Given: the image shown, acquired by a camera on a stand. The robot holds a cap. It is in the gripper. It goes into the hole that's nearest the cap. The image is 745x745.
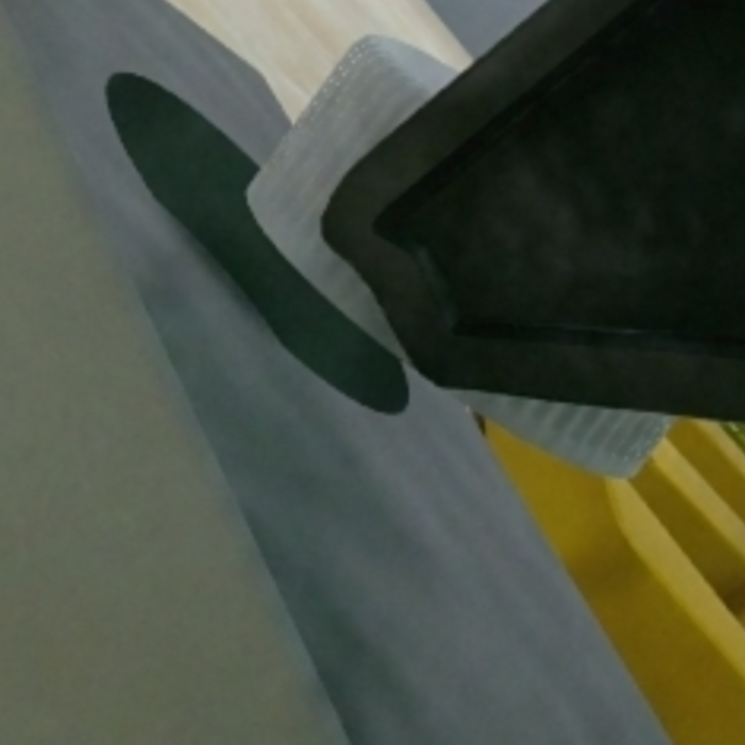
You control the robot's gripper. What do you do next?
Swing the cap's back end 13° toward the bottom of the picture, pivoting on its leading end. Move the cap 12 mm toward the top of the picture and 8 mm away from the viewer. Then guide it straight in.
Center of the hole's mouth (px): (260, 237)
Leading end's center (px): (441, 321)
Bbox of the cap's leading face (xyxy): [246, 181, 638, 477]
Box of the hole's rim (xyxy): [105, 72, 409, 413]
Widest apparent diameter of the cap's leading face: 481 px
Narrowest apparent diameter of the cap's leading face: 97 px
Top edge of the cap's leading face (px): (253, 183)
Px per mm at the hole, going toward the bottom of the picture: 14.2
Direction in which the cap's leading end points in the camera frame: [-0.55, 0.82, 0.17]
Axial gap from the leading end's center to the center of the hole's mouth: 7 mm
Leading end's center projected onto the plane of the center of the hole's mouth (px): (356, 393)
